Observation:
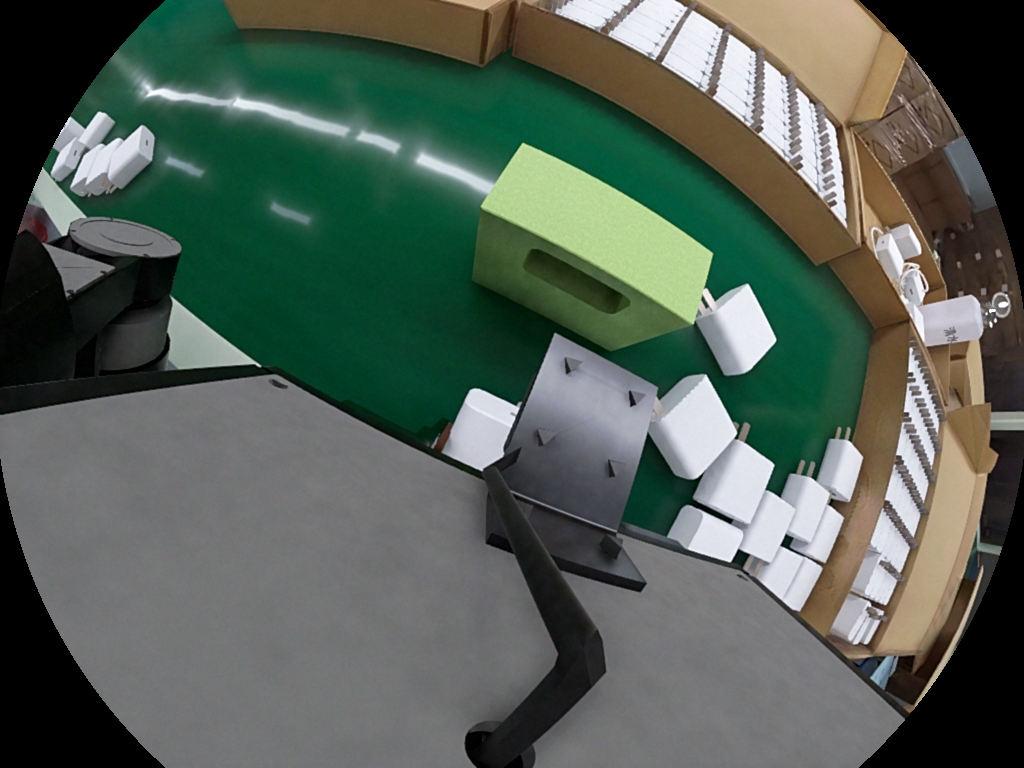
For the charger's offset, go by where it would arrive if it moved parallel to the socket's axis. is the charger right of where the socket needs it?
yes

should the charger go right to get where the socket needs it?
no

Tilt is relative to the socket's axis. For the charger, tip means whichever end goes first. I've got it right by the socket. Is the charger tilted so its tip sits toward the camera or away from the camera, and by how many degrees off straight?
Tip toward the camera, 19°

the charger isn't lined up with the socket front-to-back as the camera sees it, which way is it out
back, away from the camera

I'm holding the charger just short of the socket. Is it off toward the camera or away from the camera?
It's off away from the camera.

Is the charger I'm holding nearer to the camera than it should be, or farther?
It's farther than it should be.

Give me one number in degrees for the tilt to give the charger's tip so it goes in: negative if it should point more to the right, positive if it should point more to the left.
+3°

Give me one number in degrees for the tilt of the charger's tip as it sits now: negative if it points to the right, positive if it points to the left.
-3°
